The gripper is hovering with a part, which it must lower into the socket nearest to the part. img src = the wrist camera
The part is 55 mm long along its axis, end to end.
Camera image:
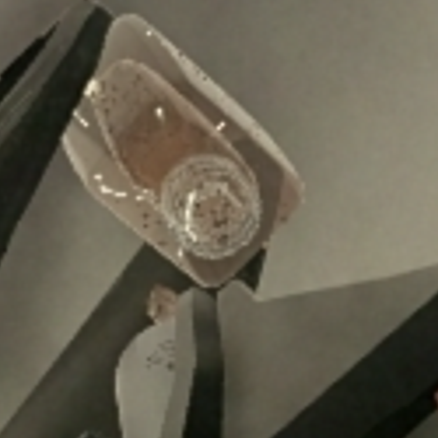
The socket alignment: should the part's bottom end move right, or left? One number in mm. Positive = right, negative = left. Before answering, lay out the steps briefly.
Leading end at (160,295), socket at (217,218)
Gap along the axis ≈ 1.0 mm
Pushed straight in, it lands at (158,292)
Its miss has a component of 58.6 px left
Scale that way ≈ 7.87 px/mm
Offset = 58.6 / 7.87 = 7.4 mm
Final answer: 7.4

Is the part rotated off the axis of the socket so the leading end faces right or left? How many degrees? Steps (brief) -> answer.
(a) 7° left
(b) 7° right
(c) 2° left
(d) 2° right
Leading end at (160,295)
10 mm back along its center line: (168,325)
If it were straight, that would be at (178,329)
The difference has a component of 10.8 px left
At about 8.27 px/mm, that's 10.8 / 8.27 = 1.3 mm
Its tail end leans asin(1.3 / 10) = 7° that way, so its leading end points right
Final answer: b

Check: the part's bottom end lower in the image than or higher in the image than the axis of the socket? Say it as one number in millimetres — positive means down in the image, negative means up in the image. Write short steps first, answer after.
Leading end at (160,295), socket at (217,218)
Gap along the axis ≈ 1.0 mm
Pushed straight in, it lands at (158,292)
Its miss has a component of 68.9 px down in the image
Scale that way ≈ 7.45 px/mm
Offset = 68.9 / 7.45 = 9.2 mm
Final answer: 9.2

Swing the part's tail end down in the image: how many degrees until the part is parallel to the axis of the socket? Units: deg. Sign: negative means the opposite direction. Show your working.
Leading end at (160,295)
10 mm back along its center line: (168,325)
If it were straight, that would be at (178,329)
The difference has a component of 3.8 px up in the image
At about 7.66 px/mm, that's 3.8 / 7.66 = 0.5 mm
Its tail end leans asin(0.5 / 10) = 3° that way, so its leading end points down in the image
Final answer: 3
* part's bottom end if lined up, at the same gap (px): (219,221)
